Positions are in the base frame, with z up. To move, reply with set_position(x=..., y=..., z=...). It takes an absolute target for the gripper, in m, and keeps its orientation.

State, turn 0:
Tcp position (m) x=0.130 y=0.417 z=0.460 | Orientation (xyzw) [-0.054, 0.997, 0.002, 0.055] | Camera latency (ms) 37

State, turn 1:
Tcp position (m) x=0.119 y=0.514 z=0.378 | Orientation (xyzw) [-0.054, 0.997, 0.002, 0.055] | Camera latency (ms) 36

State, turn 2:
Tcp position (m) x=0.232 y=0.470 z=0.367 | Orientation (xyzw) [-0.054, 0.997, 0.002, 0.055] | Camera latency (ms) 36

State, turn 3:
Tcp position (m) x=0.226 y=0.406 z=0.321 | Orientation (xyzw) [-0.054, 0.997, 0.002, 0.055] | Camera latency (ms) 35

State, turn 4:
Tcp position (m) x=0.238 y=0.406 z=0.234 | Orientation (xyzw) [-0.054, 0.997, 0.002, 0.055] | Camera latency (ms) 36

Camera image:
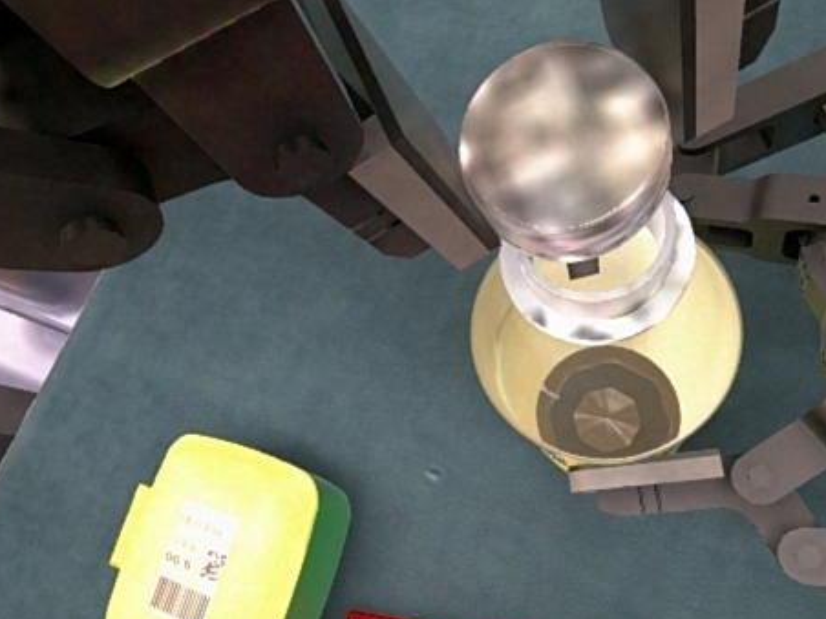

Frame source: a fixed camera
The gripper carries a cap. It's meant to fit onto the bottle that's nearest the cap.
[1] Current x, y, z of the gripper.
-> x=0.238 y=0.406 z=0.234
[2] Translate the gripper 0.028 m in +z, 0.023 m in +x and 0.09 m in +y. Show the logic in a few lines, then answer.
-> Now at x=0.238 y=0.406 z=0.234
Move by x=0.023 y=0.090 z=0.028
x: 0.238 + 0.023 = 0.261
y: 0.406 + 0.090 = 0.496
z: 0.234 + 0.028 = 0.262
=> set_position(x=0.261, y=0.496, z=0.262)
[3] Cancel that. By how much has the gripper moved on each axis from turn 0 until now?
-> x=0.108 y=-0.011 z=-0.226
